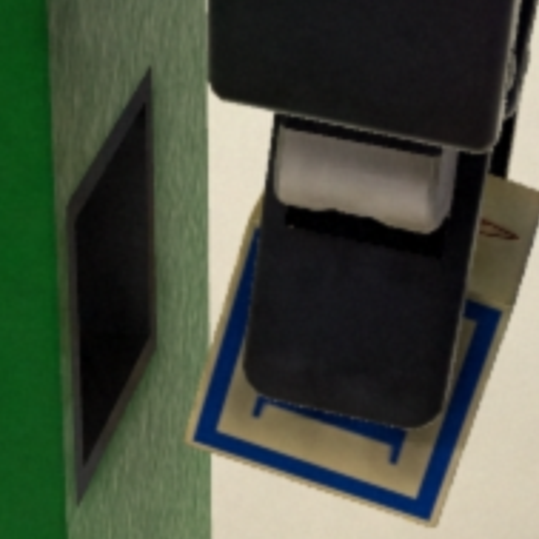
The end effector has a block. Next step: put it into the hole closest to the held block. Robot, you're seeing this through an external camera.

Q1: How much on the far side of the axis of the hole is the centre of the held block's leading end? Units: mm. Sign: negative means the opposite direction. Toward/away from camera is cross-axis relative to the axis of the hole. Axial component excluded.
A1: 5.2
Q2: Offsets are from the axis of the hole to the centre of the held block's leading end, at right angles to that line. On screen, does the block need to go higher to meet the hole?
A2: No
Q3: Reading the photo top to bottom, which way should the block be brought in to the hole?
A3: Toward the bottom
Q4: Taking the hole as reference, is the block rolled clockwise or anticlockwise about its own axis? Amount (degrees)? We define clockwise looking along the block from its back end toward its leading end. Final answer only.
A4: clockwise, 2 degrees
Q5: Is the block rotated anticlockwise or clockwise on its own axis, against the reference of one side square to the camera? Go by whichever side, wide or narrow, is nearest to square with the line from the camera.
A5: anticlockwise
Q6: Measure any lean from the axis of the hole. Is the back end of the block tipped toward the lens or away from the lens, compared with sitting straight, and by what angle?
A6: Away from the lens, 6°
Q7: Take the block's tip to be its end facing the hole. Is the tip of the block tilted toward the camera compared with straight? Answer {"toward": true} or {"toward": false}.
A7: {"toward": true}
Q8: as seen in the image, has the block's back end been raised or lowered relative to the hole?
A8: it's been lowered.
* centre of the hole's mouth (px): [114, 281]
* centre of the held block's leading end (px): [243, 273]
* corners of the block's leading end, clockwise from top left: [304, 108], [239, 324], [181, 445], [248, 215]
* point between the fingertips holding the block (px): [379, 334]
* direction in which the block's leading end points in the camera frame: [-0.95, -0.32, 0.01]
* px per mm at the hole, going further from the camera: 2.1
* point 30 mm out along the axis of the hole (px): [382, 308]
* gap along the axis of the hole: 13.4 mm
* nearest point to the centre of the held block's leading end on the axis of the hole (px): [233, 293]
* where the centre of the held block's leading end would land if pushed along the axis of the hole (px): [127, 262]
